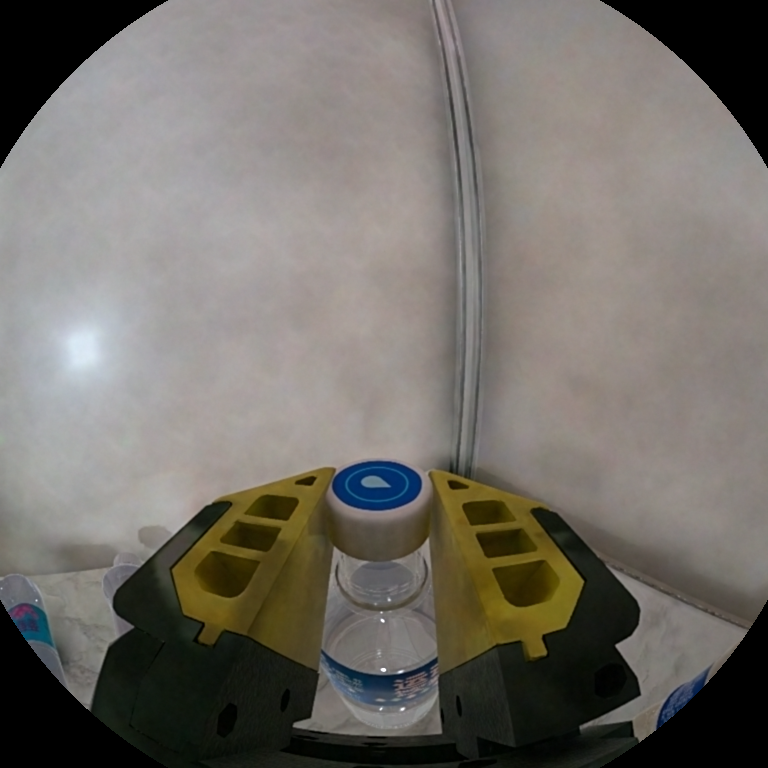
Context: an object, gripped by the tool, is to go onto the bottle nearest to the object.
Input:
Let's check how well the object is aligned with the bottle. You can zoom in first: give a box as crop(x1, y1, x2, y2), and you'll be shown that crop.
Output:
crop(260, 450, 430, 620)
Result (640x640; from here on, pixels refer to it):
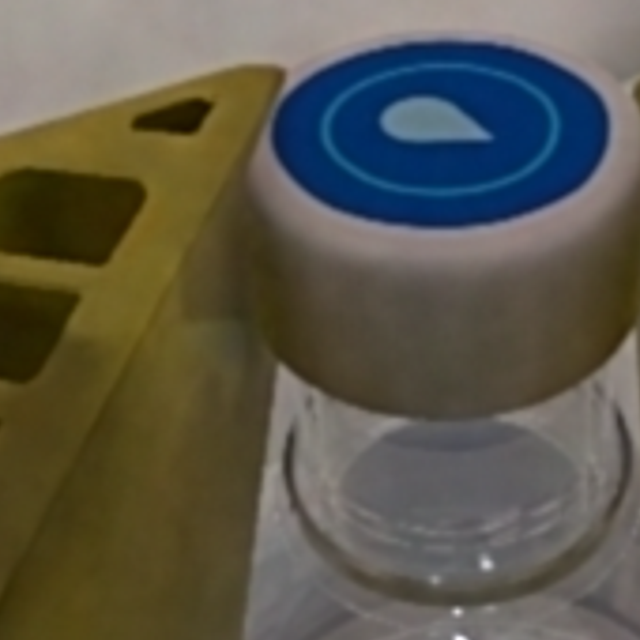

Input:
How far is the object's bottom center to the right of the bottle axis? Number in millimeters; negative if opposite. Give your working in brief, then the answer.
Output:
Bottom at (445, 279), bottle at (450, 345)
Gap along the axis ≈ 5.8 mm
Pushed straight on, it lands at (448, 330)
Its miss has a component of 1.0 px to the left
Scale that way ≈ 12.42 px/mm
Offset = 1.0 / 12.42 = 0.1 mm
So: -0.1

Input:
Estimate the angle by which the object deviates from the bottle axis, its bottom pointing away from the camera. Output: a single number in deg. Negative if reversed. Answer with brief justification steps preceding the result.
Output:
If it were straight, the object would be seen about 47° from end-on
It's seen about 48° from end-on
Its tail end leans 48 - 47 = 1° further from the camera, so its bottom points nearer to the camera
So: -1

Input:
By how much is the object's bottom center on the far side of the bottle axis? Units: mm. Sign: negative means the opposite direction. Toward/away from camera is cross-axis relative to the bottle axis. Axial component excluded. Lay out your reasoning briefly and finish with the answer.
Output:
Bottom at (445, 279), bottle at (450, 345)
Gap along the axis ≈ 5.8 mm
Pushed straight on, it lands at (448, 330)
Its miss has a component of 15.6 px further from the camera
Scale that way ≈ 8.5 px/mm
Offset = 15.6 / 8.5 = 1.8 mm
So: 1.8

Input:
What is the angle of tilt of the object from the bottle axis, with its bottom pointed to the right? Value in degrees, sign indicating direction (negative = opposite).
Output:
-1
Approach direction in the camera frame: [0.03, 0.96, 0.28]
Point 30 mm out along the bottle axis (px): (433, 31)
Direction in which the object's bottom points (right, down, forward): [0.02, 0.96, 0.27]
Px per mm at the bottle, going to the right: 12.5
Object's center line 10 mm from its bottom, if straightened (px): (440, 182)
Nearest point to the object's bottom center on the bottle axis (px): (447, 294)
